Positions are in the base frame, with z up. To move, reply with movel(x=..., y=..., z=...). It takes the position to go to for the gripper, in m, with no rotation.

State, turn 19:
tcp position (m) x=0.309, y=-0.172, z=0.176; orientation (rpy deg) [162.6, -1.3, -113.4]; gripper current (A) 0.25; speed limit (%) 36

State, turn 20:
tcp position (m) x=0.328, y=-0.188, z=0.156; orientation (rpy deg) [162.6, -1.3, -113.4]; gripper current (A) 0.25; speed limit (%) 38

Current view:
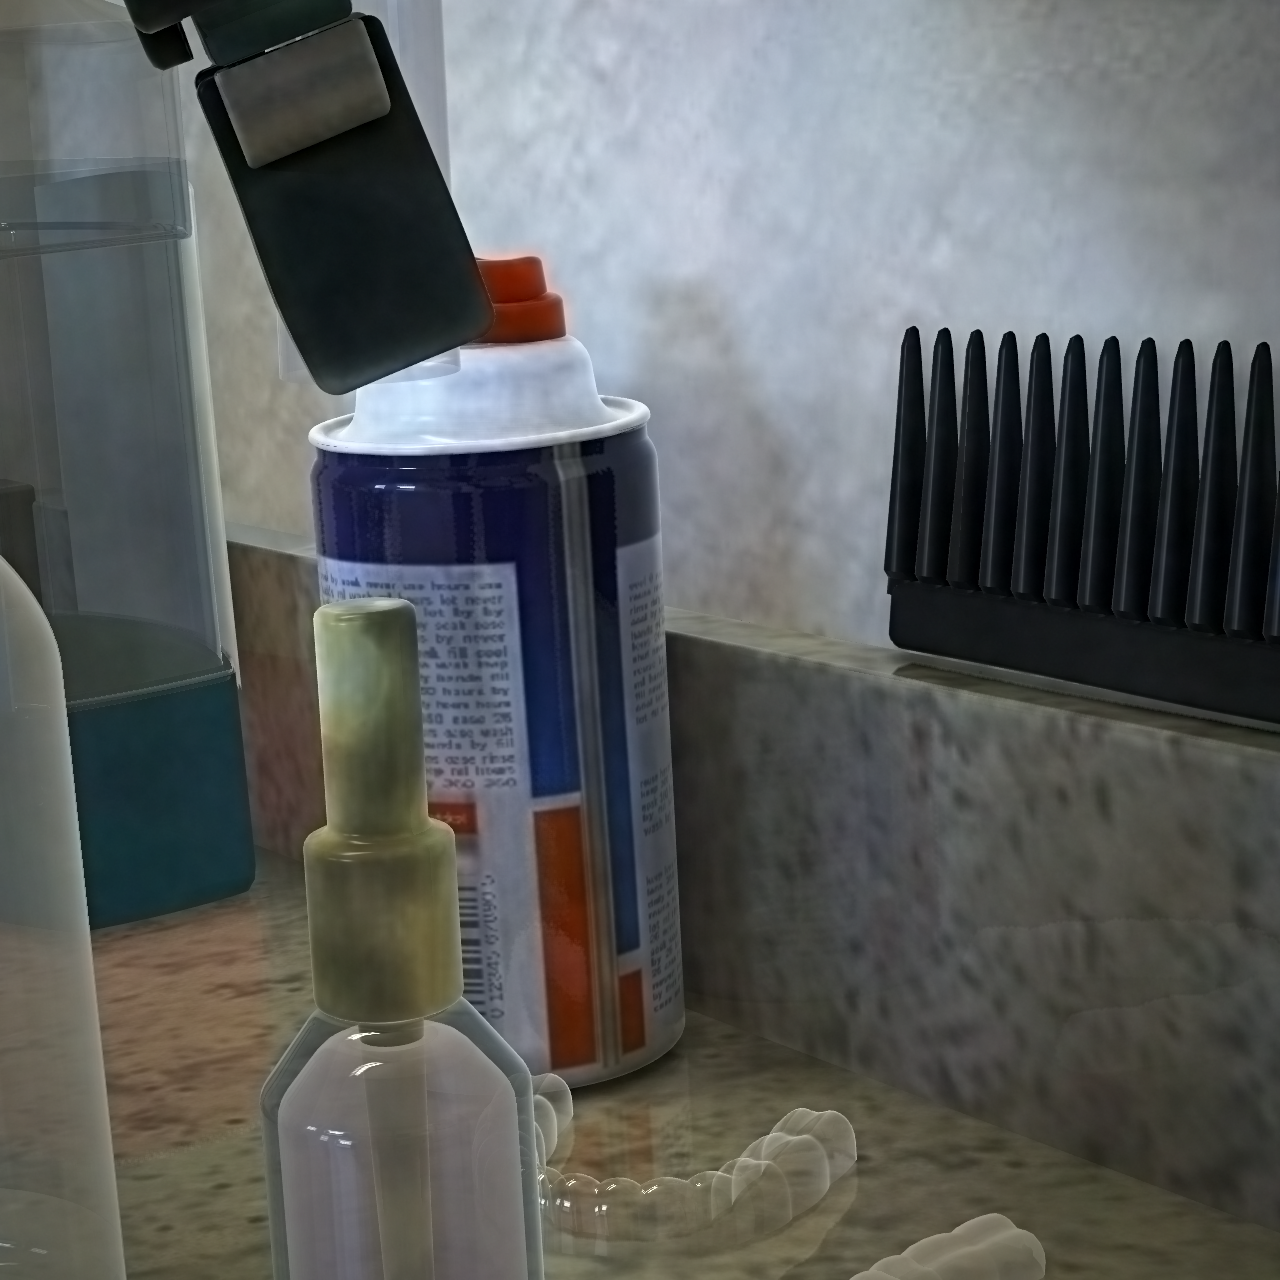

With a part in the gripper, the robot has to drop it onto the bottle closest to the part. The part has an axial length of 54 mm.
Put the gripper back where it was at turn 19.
movel(x=0.309, y=-0.172, z=0.176)
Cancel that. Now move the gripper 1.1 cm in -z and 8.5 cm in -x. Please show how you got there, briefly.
Now at x=0.328, y=-0.188, z=0.156
Move by x=-0.085, y=0.000, z=-0.011
x: 0.328 - 0.085 = 0.243
y: -0.188 + 0.000 = -0.188
z: 0.156 - 0.011 = 0.145
So: movel(x=0.243, y=-0.188, z=0.145)
